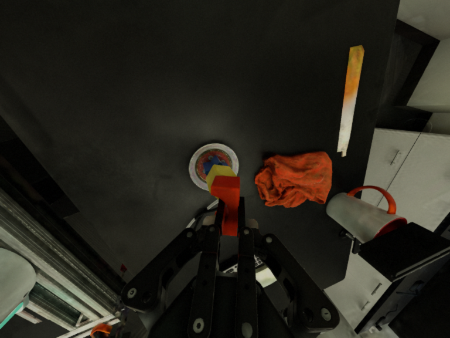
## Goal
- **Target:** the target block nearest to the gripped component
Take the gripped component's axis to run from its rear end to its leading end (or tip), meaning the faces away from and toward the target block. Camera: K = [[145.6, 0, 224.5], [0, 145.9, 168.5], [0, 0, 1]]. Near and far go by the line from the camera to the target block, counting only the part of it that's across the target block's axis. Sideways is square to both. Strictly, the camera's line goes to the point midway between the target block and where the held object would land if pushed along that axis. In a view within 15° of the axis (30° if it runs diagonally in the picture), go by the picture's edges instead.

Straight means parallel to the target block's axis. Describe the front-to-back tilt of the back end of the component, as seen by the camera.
Leaning toward the camera

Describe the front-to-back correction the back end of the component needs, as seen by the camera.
Leaning away from the camera

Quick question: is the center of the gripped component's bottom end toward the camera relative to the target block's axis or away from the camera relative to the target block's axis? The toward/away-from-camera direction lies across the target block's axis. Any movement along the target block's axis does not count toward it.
away

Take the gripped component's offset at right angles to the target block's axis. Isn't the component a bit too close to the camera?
No

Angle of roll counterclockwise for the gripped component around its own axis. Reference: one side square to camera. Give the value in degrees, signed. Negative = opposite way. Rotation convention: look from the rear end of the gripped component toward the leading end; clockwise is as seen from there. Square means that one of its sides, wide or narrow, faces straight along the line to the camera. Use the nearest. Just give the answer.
7

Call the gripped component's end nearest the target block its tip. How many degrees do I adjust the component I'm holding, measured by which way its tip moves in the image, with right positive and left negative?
-17°

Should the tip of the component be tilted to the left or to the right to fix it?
The tip should be tilted to the left.

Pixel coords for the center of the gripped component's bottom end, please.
[226, 198]

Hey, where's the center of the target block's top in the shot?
[225, 188]

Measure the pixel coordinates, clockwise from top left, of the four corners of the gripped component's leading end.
[215, 175], [240, 176], [237, 219], [215, 217]

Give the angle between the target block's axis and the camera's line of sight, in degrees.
32

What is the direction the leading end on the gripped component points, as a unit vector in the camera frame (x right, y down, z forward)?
[0.10, -0.34, 0.94]

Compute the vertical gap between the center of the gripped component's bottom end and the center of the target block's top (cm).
0.9

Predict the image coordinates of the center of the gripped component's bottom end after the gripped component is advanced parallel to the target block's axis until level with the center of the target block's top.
[225, 194]

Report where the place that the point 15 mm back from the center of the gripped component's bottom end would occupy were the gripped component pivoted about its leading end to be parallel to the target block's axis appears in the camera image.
[230, 205]
